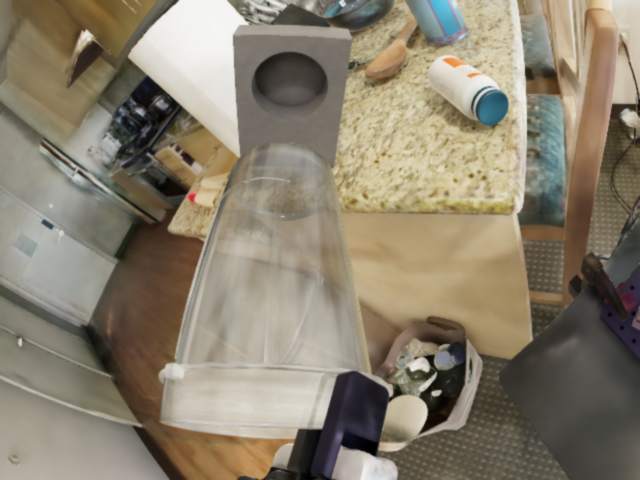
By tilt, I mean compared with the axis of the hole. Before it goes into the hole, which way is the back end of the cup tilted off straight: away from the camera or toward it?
The back end is tilted 2.4° away from the camera.

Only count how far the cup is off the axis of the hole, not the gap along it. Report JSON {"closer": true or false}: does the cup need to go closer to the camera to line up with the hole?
{"closer": false}
